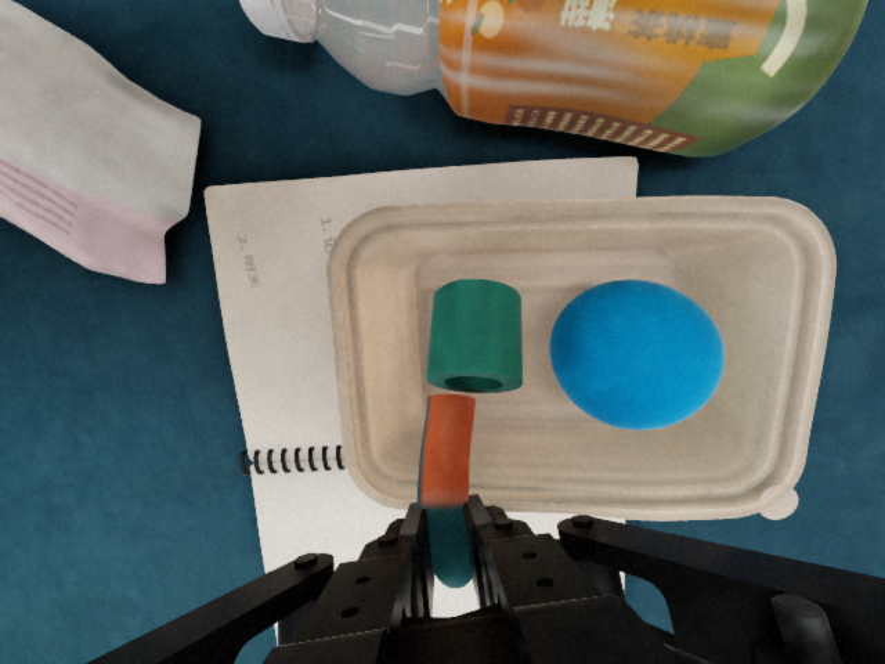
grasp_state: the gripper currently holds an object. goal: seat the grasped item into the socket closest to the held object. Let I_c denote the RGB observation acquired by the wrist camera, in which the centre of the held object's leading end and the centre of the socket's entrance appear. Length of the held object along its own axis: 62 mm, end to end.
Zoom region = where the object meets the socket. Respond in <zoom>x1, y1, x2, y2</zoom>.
<zoom>280, 314, 630, 664</zoom>
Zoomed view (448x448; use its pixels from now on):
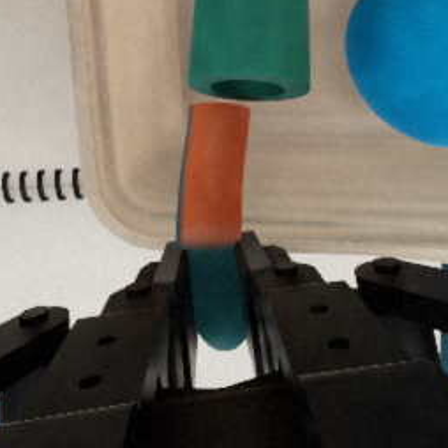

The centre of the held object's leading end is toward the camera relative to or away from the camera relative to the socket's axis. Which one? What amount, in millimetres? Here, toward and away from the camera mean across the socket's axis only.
12.9 mm away

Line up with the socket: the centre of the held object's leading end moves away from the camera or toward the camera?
Toward

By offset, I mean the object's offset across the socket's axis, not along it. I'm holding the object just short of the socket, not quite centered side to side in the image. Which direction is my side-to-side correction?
Rightward.

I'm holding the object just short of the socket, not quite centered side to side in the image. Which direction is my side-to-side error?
Leftward.

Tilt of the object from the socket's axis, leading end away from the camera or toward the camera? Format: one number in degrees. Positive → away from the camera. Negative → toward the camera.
-1
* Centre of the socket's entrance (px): (247,89)
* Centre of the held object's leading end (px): (219,107)
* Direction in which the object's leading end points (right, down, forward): [0.06, -0.94, 0.34]
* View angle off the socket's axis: 77°
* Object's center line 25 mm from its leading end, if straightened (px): (214,195)
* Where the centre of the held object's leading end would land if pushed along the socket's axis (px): (220,96)
